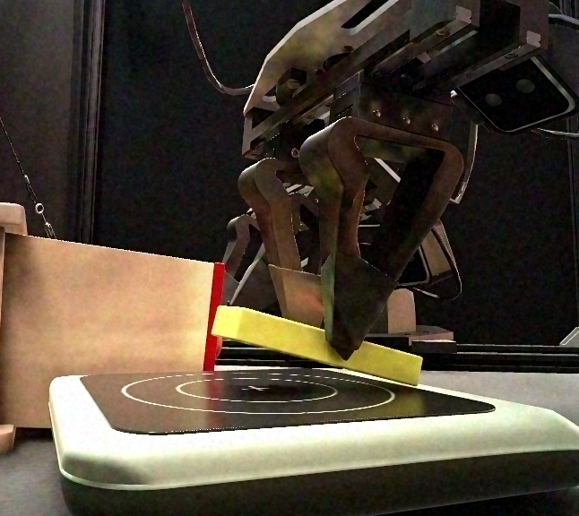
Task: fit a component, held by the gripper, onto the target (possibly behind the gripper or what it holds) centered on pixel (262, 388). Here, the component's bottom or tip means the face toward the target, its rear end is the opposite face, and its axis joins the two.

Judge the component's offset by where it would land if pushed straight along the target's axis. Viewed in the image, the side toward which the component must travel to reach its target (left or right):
Left

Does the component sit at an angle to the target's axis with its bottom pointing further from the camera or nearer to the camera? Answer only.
nearer

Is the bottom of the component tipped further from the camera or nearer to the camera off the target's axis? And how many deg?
4.7° nearer

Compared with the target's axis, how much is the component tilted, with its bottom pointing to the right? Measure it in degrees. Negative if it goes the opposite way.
-13.0

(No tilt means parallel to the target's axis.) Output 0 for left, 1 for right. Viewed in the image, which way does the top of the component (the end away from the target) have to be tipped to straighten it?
0

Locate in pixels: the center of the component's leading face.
x=314, y=361

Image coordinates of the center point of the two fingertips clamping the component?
x=322, y=355

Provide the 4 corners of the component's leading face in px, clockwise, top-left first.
x=210, y=334, x=233, y=340, x=418, y=387, x=377, y=377

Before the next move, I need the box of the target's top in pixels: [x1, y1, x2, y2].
[56, 366, 563, 443]

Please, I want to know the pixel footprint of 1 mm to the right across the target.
2.6

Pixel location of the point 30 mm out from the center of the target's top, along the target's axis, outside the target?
x=263, y=310

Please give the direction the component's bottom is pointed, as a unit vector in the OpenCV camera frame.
[-0.24, 0.96, -0.15]

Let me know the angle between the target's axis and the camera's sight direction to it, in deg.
82.1

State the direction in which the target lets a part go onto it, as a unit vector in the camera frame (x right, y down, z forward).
[-0.01, 1.00, -0.10]

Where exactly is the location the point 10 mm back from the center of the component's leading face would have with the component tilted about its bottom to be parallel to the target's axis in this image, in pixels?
x=314, y=334

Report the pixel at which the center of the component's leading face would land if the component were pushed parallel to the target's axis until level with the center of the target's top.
x=314, y=389
